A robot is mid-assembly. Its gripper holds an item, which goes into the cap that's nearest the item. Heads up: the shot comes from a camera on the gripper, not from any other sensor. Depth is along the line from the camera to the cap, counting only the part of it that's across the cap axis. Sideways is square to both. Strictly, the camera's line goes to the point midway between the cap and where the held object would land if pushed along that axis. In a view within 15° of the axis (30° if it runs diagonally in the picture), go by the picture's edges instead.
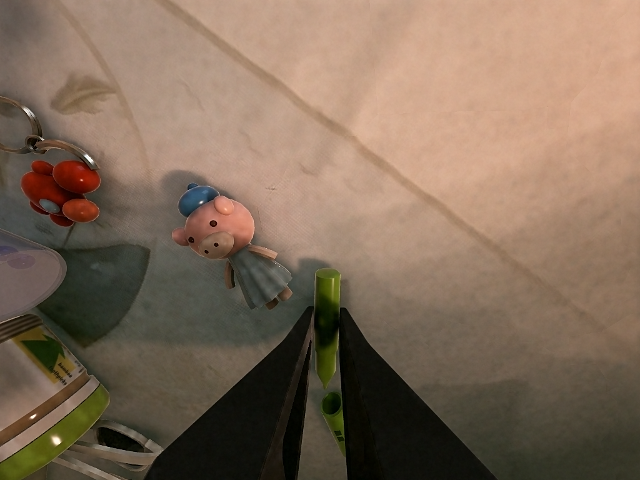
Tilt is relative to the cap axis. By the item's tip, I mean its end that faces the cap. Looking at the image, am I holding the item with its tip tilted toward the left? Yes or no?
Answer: Yes

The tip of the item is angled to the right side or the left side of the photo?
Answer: It is angled to the left side.

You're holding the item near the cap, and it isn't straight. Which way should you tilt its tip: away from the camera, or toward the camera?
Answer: toward

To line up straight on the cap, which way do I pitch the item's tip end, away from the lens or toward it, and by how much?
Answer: Toward the lens, 9.6°
